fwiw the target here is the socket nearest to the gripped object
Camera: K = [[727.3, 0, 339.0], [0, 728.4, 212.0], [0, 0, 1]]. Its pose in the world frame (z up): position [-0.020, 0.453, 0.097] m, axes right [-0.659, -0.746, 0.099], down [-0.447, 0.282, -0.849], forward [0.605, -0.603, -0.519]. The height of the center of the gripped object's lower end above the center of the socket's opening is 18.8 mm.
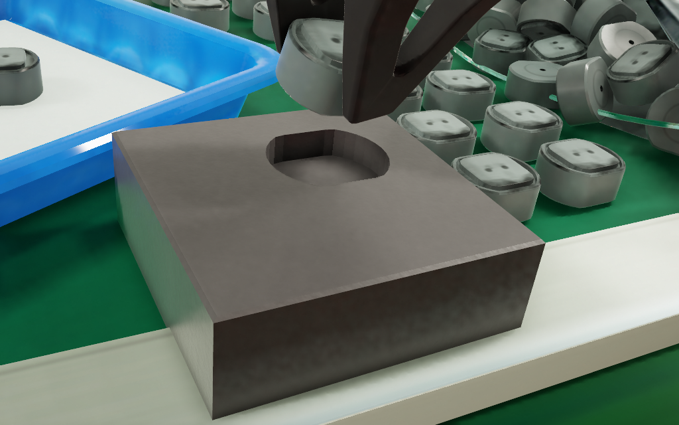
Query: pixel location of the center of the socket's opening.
(327, 155)
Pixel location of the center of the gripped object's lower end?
(328, 89)
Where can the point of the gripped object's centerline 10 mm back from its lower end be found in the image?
(341, 55)
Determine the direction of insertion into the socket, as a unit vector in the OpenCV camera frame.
[-0.10, 0.85, 0.52]
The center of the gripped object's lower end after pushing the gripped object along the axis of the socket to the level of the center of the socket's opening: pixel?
(322, 157)
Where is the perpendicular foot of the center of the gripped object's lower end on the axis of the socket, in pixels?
(334, 88)
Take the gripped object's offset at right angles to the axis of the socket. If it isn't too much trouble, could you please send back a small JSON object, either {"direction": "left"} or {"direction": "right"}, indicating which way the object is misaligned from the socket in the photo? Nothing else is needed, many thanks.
{"direction": "left"}
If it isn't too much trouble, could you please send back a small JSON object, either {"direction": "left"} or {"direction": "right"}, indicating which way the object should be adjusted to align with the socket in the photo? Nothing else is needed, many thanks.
{"direction": "right"}
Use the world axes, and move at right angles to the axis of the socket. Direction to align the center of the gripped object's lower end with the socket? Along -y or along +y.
-y
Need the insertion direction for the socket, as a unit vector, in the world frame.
[0.00, 0.00, -1.00]
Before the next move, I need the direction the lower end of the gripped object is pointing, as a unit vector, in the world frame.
[0.26, 0.08, -0.96]
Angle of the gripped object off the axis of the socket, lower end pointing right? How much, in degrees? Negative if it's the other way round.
-14
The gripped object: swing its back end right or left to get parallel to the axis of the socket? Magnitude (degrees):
14° left
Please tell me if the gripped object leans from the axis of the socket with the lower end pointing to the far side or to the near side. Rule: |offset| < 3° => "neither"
far side
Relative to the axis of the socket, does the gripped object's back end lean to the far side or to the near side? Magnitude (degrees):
8° to the near side
